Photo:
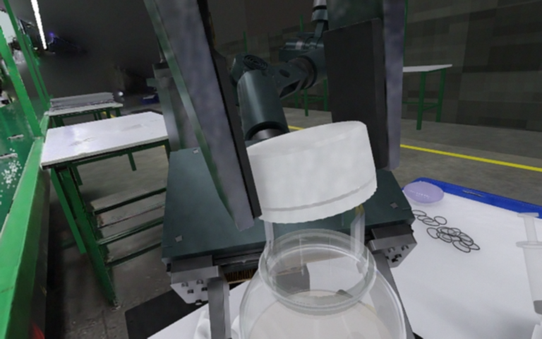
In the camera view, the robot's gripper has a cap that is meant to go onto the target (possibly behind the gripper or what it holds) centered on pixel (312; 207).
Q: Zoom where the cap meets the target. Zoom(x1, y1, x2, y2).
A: zoom(230, 100, 450, 320)
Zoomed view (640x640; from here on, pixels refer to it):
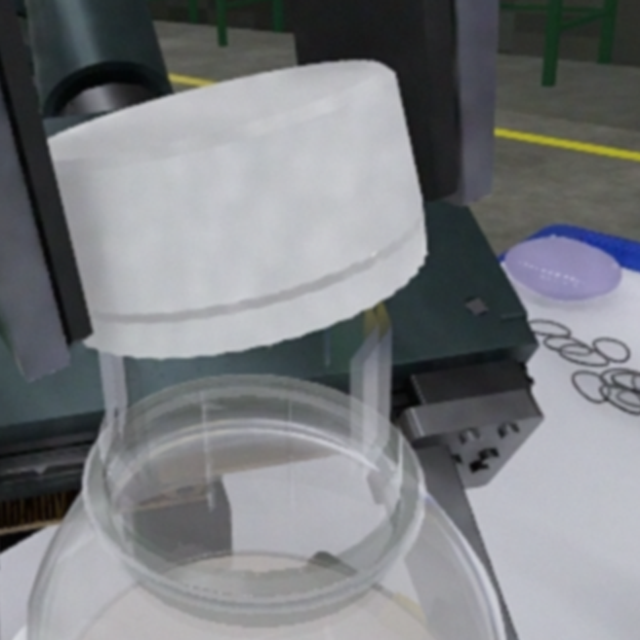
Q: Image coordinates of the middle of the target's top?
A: [239, 311]
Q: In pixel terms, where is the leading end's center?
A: [239, 275]
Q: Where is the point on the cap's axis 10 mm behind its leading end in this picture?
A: [217, 186]
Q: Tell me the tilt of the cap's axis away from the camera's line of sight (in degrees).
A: 71°
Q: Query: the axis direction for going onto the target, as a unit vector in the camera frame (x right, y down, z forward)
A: [0.10, 0.93, 0.35]
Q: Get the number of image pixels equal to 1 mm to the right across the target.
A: 8.8
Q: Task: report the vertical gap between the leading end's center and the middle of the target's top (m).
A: 0.0068 m
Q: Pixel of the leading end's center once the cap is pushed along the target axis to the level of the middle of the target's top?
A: [242, 331]
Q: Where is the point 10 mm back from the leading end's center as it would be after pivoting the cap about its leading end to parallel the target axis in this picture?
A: [235, 187]
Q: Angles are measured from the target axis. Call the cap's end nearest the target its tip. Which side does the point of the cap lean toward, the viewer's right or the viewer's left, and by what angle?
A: The viewer's right, 10°
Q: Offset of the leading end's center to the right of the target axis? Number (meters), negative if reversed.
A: +0.0002
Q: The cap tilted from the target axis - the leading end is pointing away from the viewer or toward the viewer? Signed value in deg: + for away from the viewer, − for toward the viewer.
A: -7
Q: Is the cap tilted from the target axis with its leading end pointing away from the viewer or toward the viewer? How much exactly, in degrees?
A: toward, 7°
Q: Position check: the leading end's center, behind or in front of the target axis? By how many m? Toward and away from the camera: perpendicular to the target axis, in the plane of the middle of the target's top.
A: in front, 0.0044 m
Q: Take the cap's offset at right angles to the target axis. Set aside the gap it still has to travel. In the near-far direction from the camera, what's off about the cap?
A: It's too near the camera.
